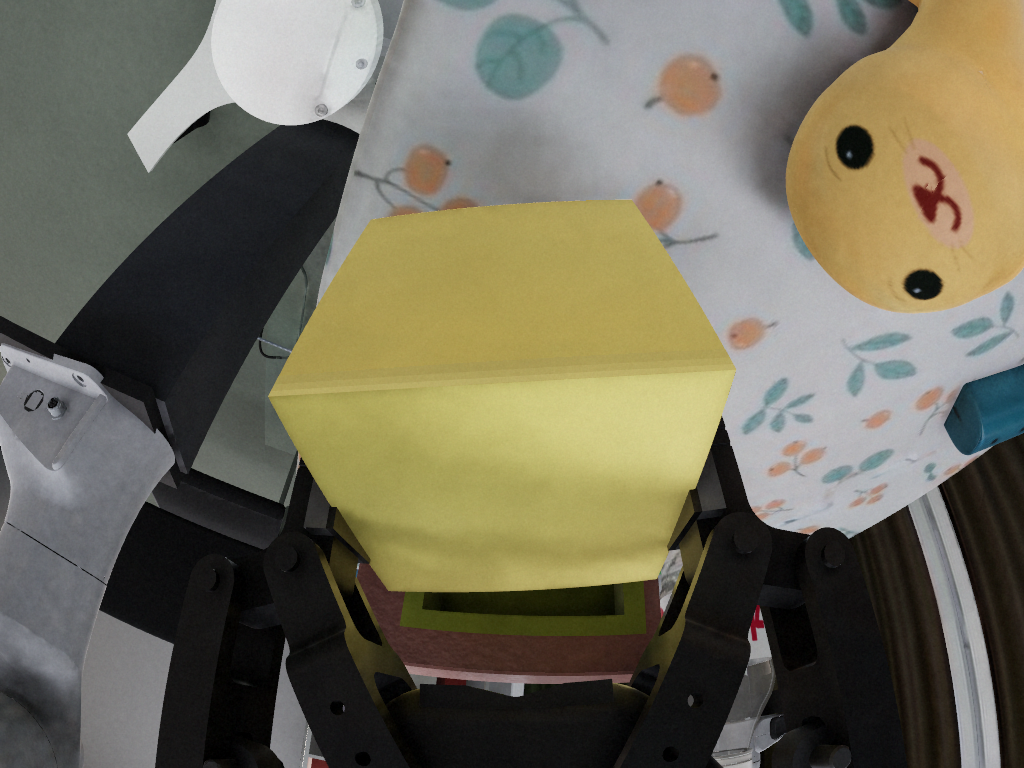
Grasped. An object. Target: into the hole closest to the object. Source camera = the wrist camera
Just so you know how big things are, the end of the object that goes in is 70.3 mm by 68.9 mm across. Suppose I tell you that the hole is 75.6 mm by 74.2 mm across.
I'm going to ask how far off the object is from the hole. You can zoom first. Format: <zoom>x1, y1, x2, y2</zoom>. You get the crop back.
<zoom>180, 138, 810, 768</zoom>
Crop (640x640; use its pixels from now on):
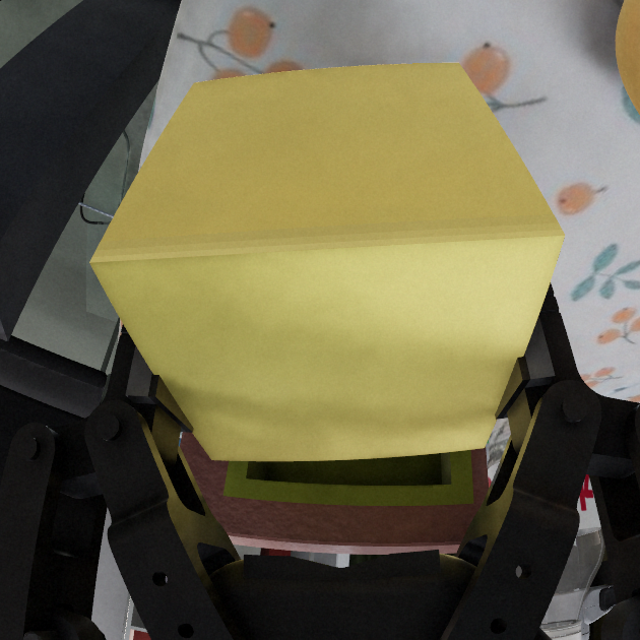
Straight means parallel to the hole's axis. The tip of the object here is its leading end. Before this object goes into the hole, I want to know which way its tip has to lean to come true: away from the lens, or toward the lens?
Away from the lens
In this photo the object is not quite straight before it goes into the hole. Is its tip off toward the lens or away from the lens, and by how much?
Toward the lens, 6°
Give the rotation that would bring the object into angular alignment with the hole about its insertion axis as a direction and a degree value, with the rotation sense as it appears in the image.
clockwise 4 deg
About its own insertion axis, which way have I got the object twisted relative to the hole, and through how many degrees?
Counterclockwise, through 4 degrees.
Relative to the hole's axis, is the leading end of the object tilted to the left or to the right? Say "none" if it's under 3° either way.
none
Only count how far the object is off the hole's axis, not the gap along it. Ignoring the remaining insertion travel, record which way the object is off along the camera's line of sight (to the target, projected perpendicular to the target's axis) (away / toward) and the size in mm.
Toward, 9.2 mm
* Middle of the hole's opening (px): (351, 394)
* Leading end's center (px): (343, 351)
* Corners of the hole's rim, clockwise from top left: (270, 316), (440, 316), (451, 484), (245, 478)
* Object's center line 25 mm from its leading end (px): (337, 293)
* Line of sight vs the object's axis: 36°
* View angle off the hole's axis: 24°
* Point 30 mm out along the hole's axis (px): (346, 359)
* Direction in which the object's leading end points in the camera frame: [0.07, 0.74, 0.66]
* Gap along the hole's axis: 51.6 mm
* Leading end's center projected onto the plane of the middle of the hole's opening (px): (353, 415)
